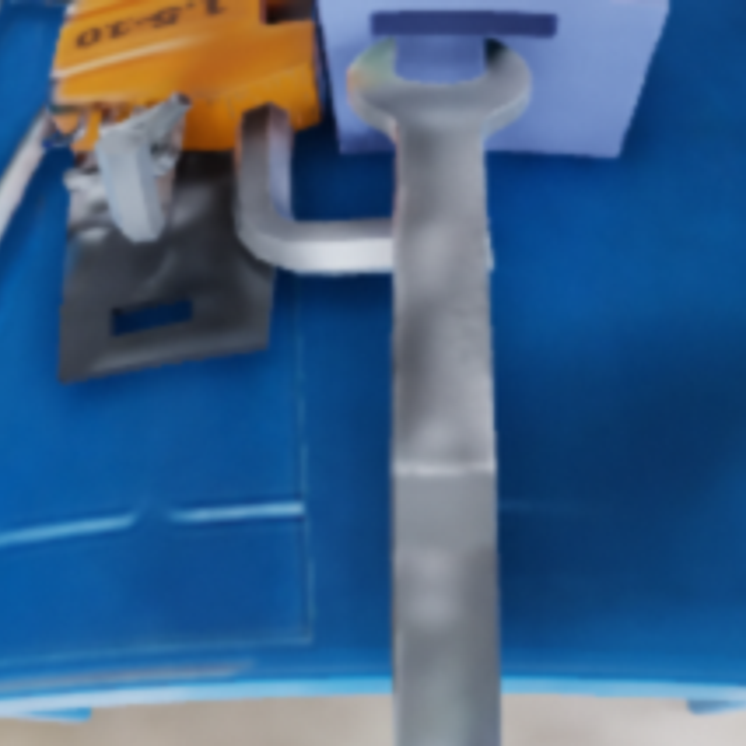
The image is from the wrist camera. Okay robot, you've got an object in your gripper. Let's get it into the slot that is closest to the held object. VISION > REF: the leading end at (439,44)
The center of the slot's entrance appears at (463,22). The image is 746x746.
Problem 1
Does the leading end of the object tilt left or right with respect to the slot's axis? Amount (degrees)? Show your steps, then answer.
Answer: Leading end at (439,44)
50 mm back along its center line: (440,238)
If it were straight, that would be at (442,265)
The difference has a component of 1.2 px left
At about 7.41 px/mm, that's 1.2 / 7.41 = 0.2 mm
Its back end leans asin(0.2 / 50) = 0° that way
So: 0 deg

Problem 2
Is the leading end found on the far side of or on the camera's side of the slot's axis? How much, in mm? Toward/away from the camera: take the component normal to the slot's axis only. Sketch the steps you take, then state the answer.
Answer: Leading end at (439,44), slot at (463,22)
Gap along the axis ≈ 0.3 mm
Pushed straight in, it lands at (439,43)
Its miss has a component of 20.1 px away from the camera
Scale that way ≈ 3.98 px/mm
Offset = 20.1 / 3.98 = 5.1 mm
So: 5.1 mm to the far side

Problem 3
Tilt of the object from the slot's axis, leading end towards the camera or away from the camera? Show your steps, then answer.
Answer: Leading end at (439,44)
50 mm back along its center line: (440,238)
If it were straight, that would be at (442,265)
The difference has a component of 24.2 px towards the camera
At about 3.75 px/mm, that's 24.2 / 3.75 = 6.5 mm
Its back end leans asin(6.5 / 50) = 7° that way, so its leading end points away from the camera
So: away
